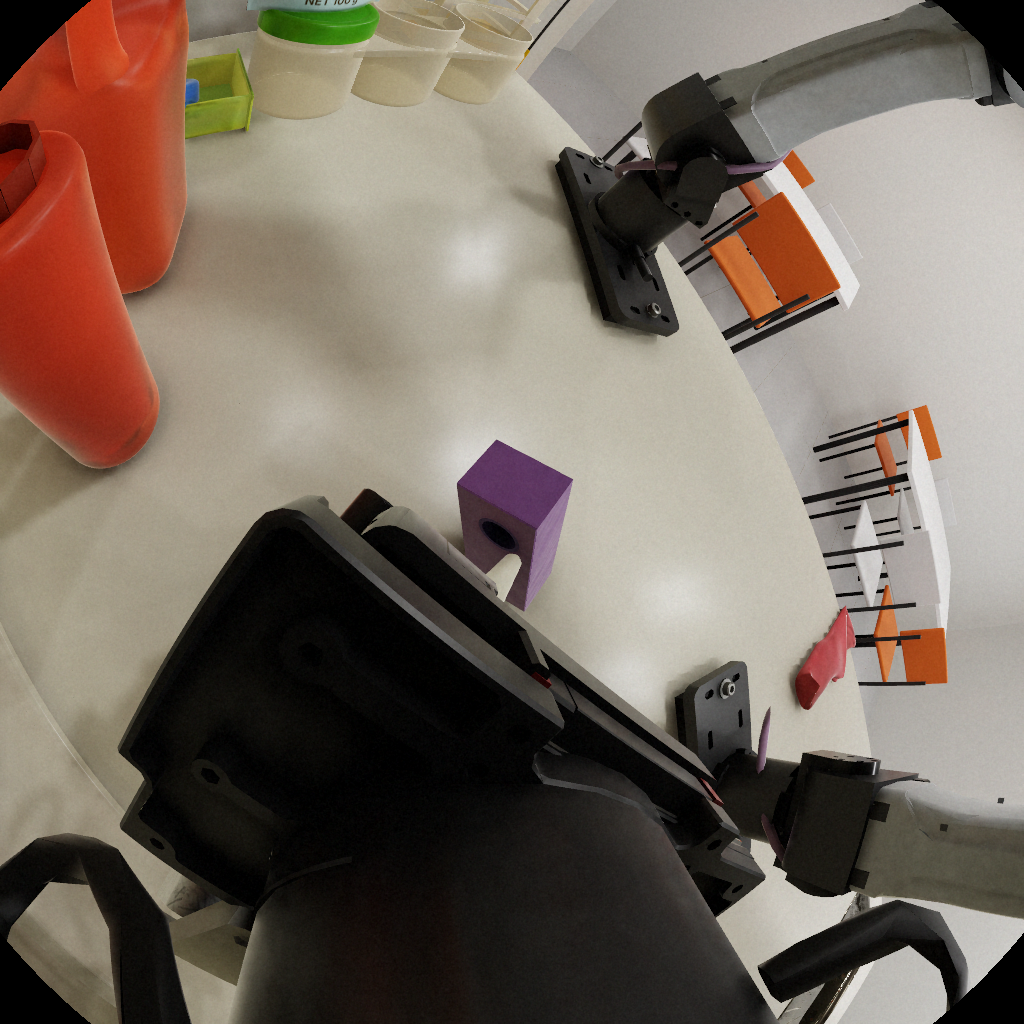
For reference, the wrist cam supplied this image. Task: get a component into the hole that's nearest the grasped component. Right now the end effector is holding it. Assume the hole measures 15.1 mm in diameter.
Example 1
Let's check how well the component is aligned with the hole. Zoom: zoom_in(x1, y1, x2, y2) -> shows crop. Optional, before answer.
zoom_in(440, 480, 580, 620)
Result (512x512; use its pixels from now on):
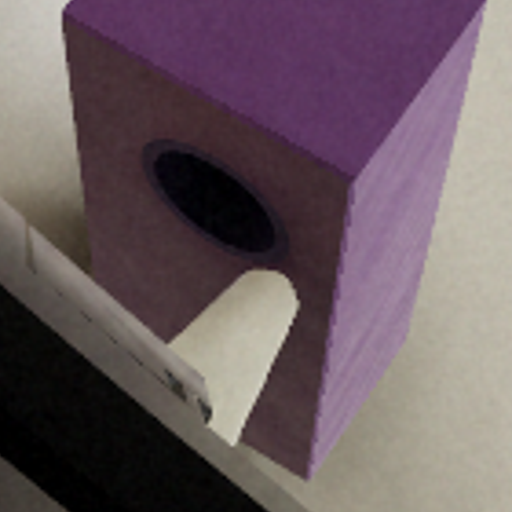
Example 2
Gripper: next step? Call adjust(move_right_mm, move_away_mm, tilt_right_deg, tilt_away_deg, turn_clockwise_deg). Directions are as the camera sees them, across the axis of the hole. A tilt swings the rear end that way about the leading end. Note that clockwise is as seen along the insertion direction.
adjust(-10.0, 3.5, 0, 16, 0)
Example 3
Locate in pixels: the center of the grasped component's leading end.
(277, 282)
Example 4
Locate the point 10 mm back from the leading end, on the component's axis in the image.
(230, 347)
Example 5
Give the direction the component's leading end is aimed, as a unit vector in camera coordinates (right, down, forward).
[0.45, -0.56, 0.69]
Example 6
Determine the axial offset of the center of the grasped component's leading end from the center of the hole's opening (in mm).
4
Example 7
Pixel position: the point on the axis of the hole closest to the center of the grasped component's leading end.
(190, 233)
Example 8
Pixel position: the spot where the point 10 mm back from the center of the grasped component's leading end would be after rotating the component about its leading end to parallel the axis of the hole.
(221, 357)
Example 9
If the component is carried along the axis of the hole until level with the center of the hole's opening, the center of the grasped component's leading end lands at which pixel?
(300, 250)
